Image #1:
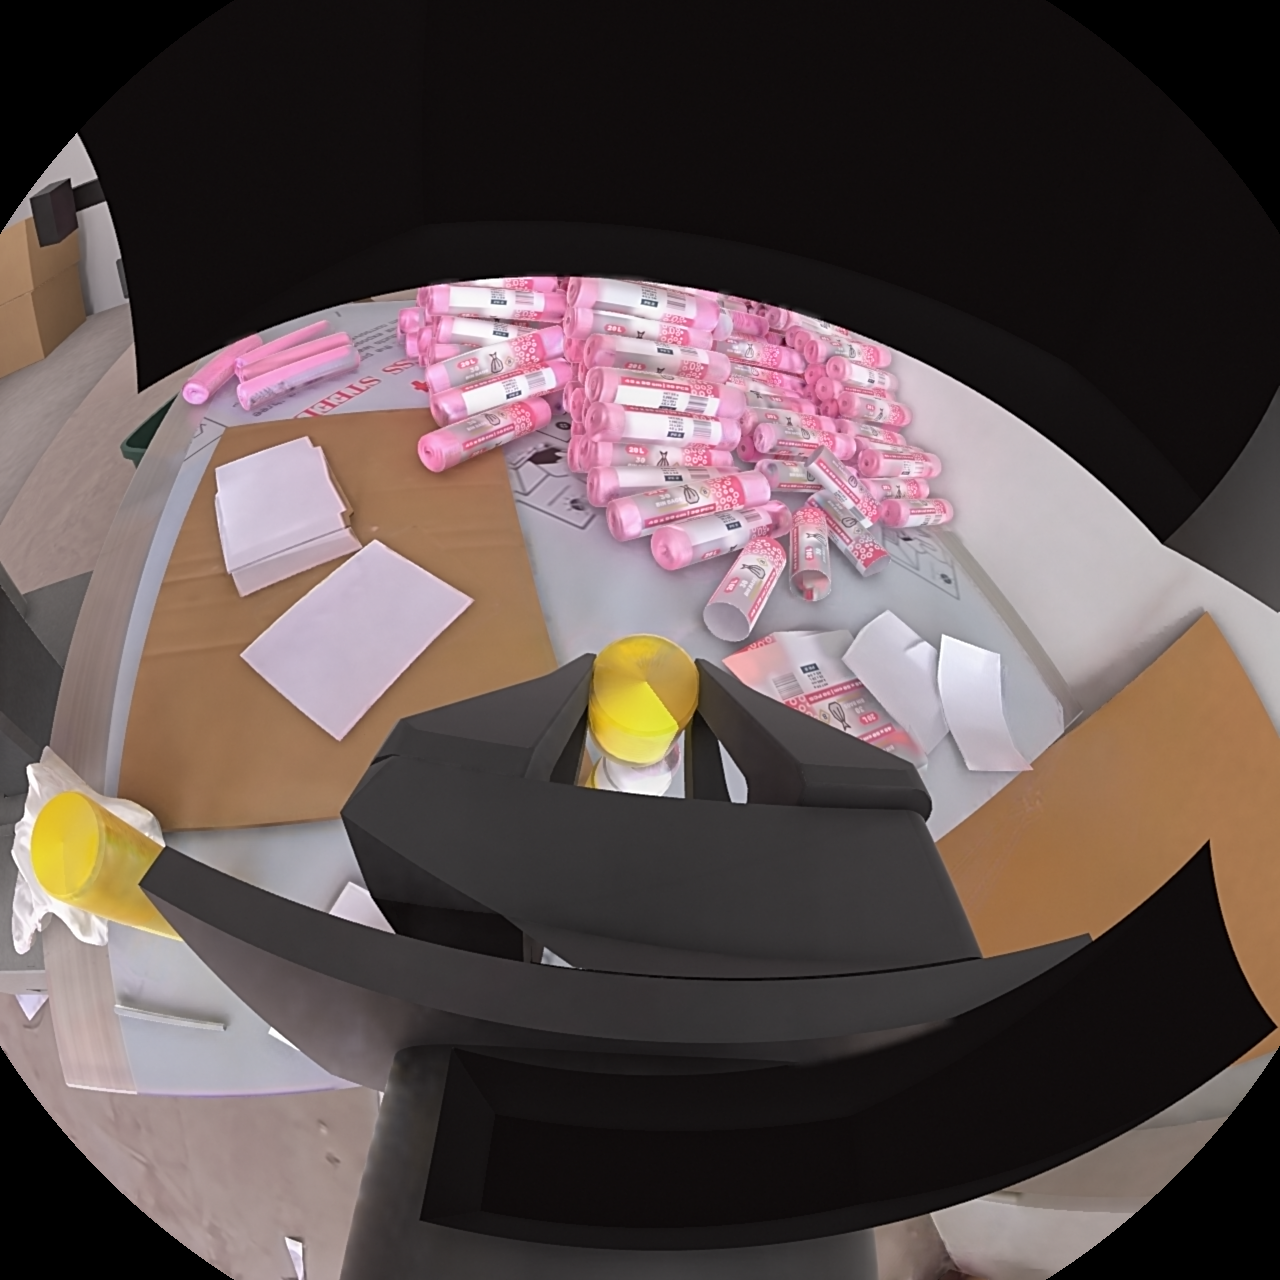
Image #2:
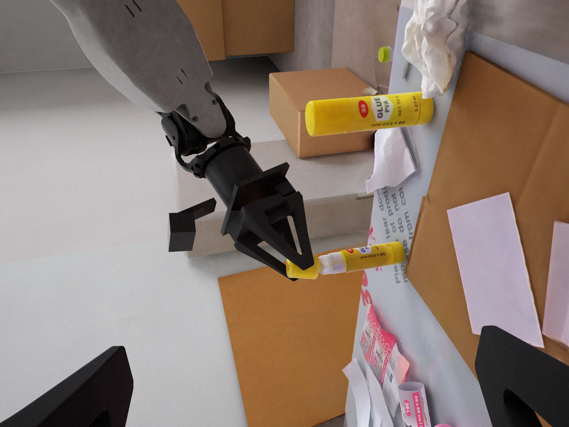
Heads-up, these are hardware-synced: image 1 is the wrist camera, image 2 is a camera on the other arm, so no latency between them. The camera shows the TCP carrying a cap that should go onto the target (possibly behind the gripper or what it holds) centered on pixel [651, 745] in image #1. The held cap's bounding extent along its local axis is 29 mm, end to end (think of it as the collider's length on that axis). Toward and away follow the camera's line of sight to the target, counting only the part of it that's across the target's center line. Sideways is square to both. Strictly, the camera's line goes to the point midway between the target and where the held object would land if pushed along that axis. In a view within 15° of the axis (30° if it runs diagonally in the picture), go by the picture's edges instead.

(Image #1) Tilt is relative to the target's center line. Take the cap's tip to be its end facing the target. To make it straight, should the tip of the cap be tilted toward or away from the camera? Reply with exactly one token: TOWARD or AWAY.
TOWARD
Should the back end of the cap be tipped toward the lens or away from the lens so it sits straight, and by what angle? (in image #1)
Away from the lens, 13°
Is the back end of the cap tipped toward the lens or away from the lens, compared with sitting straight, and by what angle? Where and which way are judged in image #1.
Toward the lens, 13°
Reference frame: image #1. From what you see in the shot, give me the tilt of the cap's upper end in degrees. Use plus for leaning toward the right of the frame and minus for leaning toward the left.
-3°
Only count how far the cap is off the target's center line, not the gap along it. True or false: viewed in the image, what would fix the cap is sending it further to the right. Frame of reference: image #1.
True
